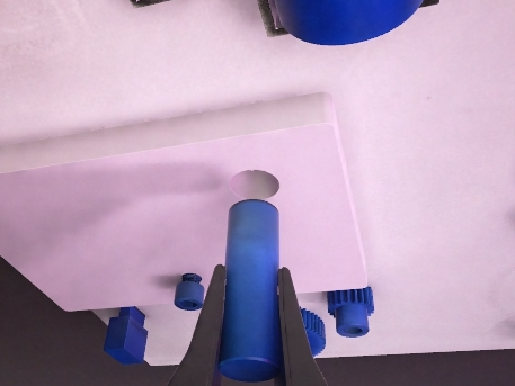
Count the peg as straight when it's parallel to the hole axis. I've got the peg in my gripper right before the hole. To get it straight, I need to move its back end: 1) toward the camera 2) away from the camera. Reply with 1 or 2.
2
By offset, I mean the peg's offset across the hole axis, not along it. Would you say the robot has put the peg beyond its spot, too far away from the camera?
No
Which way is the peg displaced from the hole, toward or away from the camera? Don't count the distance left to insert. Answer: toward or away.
toward
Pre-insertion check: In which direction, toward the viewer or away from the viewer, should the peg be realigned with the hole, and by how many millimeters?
Away from the viewer, 7.1 mm
